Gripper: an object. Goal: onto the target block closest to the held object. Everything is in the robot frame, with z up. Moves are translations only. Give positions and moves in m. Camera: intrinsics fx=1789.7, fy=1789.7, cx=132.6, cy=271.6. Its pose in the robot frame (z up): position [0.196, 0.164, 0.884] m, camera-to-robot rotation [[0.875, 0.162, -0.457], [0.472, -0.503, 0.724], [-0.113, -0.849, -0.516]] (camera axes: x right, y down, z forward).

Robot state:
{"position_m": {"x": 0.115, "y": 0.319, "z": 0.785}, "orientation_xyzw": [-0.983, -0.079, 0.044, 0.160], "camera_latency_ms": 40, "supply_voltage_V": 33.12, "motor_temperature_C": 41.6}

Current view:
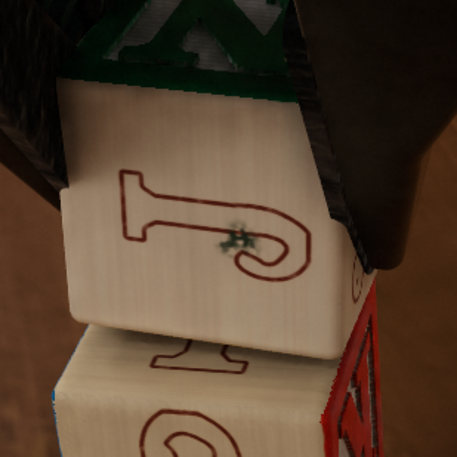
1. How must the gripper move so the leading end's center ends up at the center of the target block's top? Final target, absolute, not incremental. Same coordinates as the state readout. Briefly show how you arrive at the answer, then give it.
Now at {"x": 0.115, "y": 0.319, "z": 0.785}
Move by {"x": 0.000, "y": -0.006, "z": -0.003}
x: 0.115 + 0.000 = 0.115
y: 0.319 - 0.006 = 0.313
z: 0.785 - 0.003 = 0.782
Answer: {"x": 0.115, "y": 0.313, "z": 0.782}
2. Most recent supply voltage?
33.12 V
